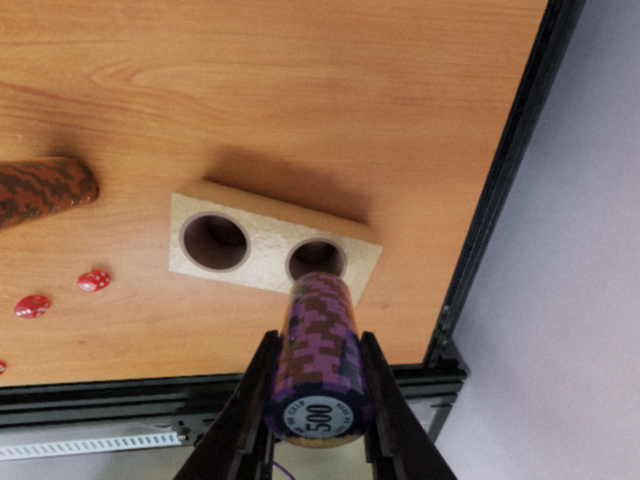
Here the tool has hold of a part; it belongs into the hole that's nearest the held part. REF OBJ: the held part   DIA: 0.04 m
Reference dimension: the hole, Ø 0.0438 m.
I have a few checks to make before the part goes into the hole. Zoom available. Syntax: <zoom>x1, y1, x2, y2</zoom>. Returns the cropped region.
<zoom>180, 210, 440, 470</zoom>
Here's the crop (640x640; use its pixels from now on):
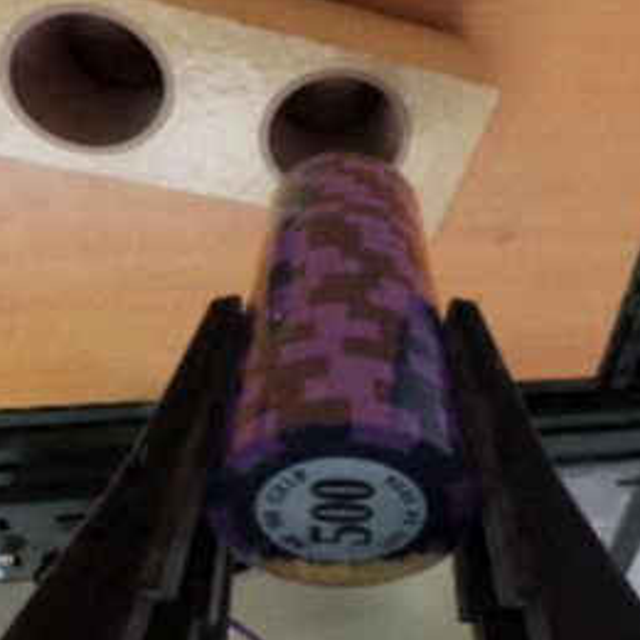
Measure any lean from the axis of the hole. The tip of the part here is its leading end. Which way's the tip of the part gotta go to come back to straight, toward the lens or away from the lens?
Toward
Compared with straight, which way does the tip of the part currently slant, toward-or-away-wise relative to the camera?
Away from the camera
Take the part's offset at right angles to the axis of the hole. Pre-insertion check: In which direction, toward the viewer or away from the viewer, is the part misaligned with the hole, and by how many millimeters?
Away from the viewer, 2 mm
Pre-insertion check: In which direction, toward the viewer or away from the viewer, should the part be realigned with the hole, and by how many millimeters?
Toward the viewer, 2 mm
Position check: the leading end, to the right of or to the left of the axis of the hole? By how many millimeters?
Left, 1 mm
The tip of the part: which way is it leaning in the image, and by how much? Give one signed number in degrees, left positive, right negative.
-5°
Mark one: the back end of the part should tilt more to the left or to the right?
right
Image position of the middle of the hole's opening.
(335, 138)
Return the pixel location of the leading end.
(344, 217)
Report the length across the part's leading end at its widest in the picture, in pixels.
151 px
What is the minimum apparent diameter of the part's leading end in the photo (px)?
124 px
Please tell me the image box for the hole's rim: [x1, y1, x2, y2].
[267, 77, 402, 193]
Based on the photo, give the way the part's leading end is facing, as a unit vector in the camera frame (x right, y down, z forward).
[0.01, -0.39, 0.92]
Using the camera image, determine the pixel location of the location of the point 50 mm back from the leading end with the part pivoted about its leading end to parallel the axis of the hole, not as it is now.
(368, 398)
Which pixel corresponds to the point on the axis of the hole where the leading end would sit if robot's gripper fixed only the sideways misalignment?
(346, 211)
